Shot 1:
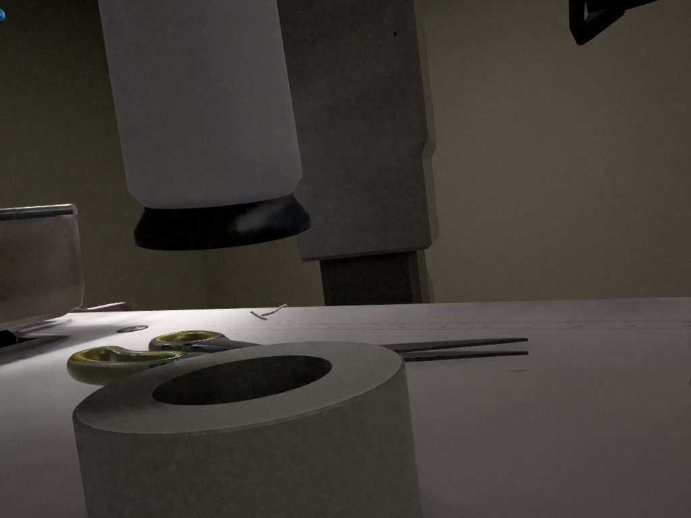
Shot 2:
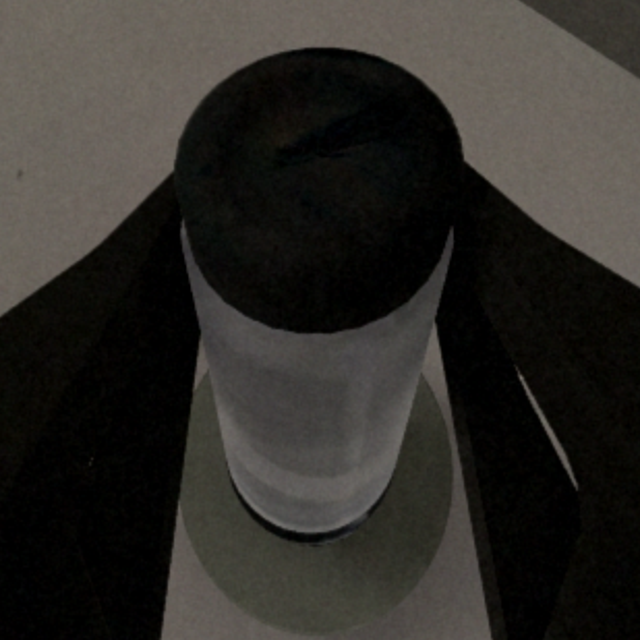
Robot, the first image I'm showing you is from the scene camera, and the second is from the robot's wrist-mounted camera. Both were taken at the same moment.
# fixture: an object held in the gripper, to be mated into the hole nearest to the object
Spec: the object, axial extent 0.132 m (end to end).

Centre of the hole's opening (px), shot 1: (244, 377)
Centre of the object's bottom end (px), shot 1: (225, 232)
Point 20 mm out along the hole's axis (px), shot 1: (233, 300)
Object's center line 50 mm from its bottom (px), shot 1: (202, 24)
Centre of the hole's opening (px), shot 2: (313, 455)
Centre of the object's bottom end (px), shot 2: (311, 442)
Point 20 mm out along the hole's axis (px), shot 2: (312, 447)
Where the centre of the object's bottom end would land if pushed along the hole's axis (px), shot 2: (313, 456)
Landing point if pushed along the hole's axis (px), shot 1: (244, 377)
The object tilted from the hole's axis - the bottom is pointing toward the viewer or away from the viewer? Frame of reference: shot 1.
Away
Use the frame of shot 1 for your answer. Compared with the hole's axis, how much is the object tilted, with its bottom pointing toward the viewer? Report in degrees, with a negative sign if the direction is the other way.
-8
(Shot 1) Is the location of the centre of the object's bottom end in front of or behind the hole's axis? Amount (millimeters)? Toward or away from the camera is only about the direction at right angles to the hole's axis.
Behind, 0.4 mm
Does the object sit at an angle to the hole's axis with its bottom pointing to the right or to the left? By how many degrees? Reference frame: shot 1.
Left, 1 degree
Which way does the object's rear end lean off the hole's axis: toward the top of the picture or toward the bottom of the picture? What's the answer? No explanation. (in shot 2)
Up
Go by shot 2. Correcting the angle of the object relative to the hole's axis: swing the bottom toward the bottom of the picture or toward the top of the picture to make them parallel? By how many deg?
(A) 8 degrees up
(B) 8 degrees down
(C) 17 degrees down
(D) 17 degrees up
A
